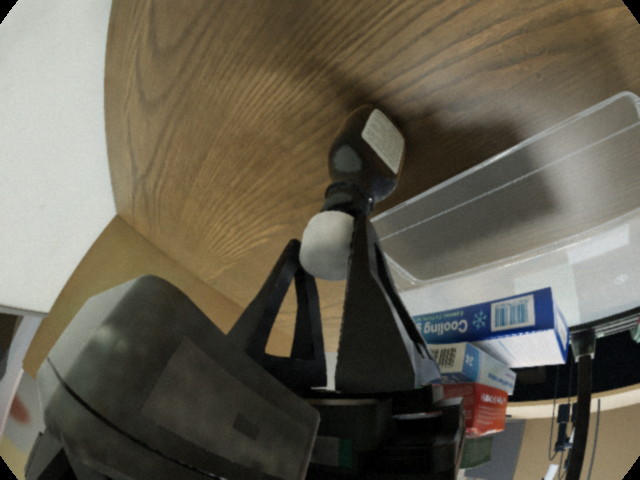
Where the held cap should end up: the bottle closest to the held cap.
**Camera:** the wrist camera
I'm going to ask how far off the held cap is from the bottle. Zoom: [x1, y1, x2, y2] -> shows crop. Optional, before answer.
[280, 180, 390, 290]
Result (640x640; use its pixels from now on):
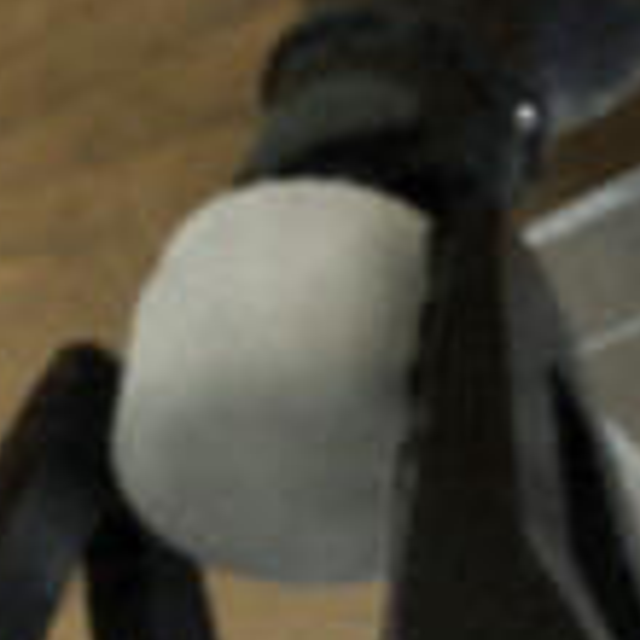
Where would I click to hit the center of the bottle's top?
(354, 234)
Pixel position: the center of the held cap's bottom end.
(319, 304)
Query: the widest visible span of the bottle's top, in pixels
262 px
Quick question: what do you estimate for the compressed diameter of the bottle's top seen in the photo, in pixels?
168 px
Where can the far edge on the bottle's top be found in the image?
(323, 307)
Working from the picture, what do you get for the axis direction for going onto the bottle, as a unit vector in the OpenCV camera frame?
[0.35, -0.75, 0.56]
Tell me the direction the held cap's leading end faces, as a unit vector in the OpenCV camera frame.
[0.14, -0.71, 0.69]
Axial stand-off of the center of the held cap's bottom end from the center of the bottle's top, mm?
8 mm
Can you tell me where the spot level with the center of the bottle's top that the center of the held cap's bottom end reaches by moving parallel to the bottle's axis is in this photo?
(347, 238)
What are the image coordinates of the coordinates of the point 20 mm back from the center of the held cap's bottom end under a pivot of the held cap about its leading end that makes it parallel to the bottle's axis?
(241, 485)
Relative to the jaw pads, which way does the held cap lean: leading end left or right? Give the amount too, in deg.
Left, 1°
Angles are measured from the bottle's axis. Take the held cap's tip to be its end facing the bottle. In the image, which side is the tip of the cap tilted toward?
Left
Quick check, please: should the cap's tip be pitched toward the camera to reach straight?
Yes
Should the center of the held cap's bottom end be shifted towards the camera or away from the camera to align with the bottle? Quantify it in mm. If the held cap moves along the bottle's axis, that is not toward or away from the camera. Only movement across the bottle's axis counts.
Towards, 1 mm
